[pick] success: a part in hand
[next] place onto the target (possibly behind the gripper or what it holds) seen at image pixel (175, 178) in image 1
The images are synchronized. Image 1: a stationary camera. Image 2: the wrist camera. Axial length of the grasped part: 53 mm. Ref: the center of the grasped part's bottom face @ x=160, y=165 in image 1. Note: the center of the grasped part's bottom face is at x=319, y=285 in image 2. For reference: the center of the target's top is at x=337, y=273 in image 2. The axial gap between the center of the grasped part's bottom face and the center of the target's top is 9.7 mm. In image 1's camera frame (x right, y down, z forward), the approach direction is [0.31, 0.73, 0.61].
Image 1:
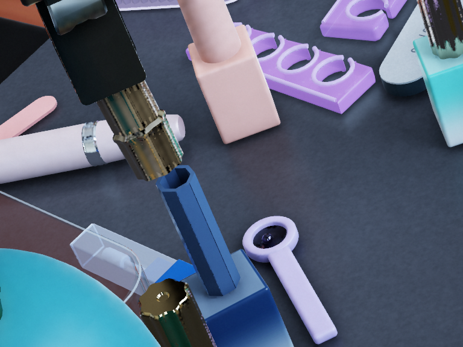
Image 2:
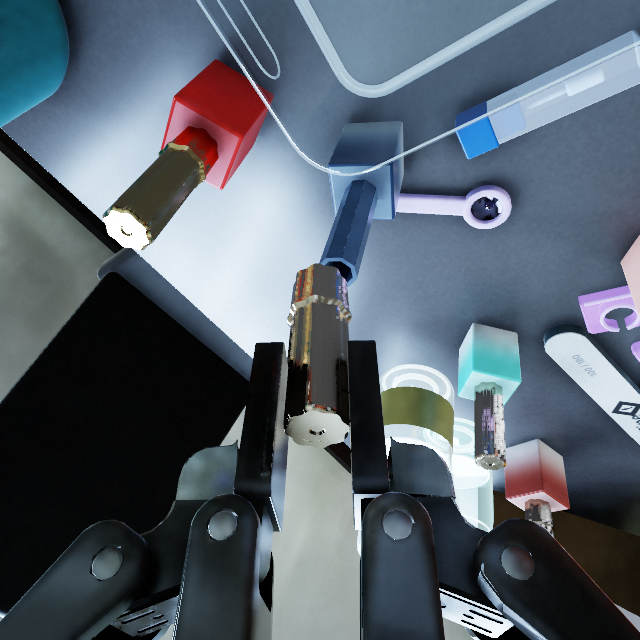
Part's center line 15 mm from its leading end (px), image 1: x=139, y=127
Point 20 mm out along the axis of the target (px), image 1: x=154, y=132
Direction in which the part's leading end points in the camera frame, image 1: [0.41, 0.80, 0.43]
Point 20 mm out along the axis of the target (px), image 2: x=324, y=315
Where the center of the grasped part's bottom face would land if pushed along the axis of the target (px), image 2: x=326, y=265
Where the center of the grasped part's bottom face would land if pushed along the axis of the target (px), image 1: x=170, y=187
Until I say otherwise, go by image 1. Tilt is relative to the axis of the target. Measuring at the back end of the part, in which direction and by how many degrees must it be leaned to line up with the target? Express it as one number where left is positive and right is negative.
-3°
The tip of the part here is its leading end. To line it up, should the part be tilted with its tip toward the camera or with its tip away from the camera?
Tilt it 12° with its tip away from the camera.
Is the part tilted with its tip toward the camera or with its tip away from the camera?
It's tilted 12° with its tip toward the camera.
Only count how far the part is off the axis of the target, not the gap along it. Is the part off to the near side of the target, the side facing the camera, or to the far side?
near
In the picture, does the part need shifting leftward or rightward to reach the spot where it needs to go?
It needs shifting rightward.
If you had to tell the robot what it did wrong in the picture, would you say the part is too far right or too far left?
I'd say it's too far left.
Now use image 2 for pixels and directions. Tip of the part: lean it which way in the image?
Right
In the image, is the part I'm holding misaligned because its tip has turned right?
No
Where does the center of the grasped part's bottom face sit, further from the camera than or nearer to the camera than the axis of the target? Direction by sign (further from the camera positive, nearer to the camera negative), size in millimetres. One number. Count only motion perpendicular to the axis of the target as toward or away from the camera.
-2
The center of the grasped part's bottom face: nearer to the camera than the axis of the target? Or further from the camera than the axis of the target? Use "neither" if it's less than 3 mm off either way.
neither
